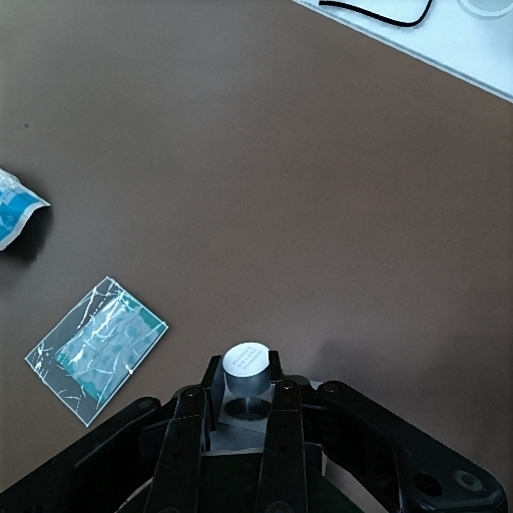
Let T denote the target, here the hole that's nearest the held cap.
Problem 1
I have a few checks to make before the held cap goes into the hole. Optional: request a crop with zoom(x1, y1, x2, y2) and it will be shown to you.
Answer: zoom(190, 330, 310, 450)
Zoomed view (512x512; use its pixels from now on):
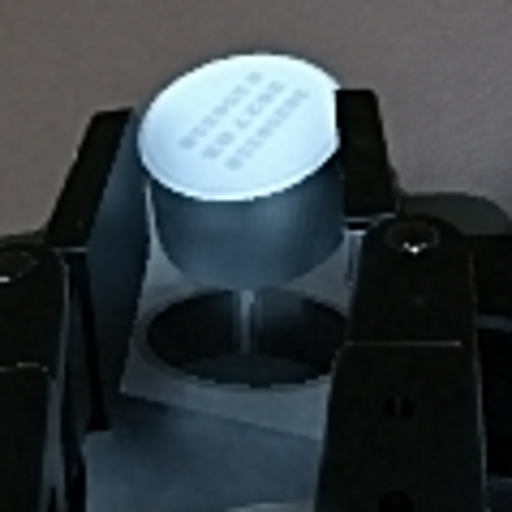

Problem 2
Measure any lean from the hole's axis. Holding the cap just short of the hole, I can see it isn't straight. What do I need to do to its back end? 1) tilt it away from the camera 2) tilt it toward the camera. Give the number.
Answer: 1

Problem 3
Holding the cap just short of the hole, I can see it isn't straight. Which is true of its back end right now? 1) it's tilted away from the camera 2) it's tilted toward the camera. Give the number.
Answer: 2

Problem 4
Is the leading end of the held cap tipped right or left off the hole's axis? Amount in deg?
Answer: right, 9.4°

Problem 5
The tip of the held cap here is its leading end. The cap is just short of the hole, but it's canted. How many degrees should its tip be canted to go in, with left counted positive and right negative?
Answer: +9.4°

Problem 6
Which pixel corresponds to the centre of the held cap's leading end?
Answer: (257, 205)

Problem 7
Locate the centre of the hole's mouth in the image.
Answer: (253, 333)

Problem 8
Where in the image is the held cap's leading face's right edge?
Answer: (357, 195)

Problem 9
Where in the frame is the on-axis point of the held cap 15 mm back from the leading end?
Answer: (243, 121)

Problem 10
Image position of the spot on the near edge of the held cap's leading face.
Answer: (262, 288)

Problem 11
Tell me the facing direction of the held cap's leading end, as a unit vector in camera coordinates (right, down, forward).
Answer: [0.12, 0.95, 0.29]

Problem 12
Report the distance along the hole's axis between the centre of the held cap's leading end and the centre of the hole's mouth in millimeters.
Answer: 17.6 mm

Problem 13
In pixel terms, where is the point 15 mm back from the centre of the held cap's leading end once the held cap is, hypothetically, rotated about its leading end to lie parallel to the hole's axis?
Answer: (261, 99)

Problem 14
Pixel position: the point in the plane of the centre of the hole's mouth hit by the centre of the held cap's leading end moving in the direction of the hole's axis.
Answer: (251, 333)

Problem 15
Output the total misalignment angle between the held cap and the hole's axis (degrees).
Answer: 27.6°

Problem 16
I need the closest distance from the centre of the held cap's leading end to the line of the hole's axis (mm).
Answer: 0.2 mm
